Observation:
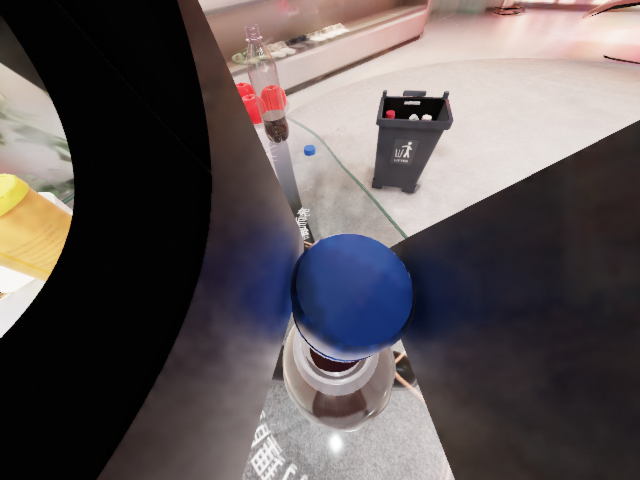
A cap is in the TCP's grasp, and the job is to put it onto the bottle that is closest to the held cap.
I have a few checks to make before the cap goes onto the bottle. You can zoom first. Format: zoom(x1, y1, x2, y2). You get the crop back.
zoom(240, 220, 450, 430)
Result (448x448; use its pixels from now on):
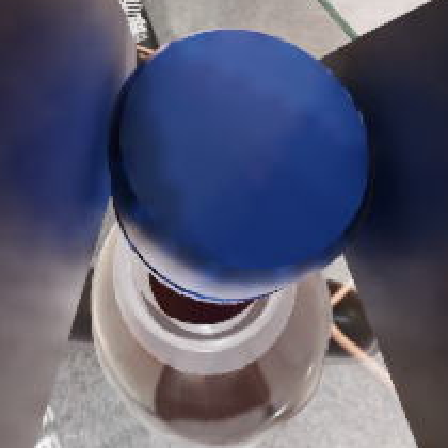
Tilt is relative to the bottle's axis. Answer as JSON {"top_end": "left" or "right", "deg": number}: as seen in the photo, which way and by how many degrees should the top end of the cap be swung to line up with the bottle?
{"top_end": "left", "deg": 8}
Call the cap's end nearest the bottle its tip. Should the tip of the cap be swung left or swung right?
It should be swung right.
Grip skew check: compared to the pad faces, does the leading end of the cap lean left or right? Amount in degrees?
0°
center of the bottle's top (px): (199, 239)
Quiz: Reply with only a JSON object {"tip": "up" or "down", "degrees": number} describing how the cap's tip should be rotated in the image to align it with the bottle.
{"tip": "down", "degrees": 3}
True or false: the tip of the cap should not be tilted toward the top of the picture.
True
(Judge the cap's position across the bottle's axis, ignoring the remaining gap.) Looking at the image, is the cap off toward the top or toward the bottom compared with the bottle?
It's off toward the top of the image.
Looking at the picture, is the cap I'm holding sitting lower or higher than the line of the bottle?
higher
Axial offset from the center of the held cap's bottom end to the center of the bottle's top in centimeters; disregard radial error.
Hard to tell when looking along the axis: probably 0.20 to 1.30 cm. A side view would help.
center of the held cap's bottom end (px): (218, 180)
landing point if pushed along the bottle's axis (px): (218, 194)
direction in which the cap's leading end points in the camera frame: [-0.05, 0.54, 0.84]
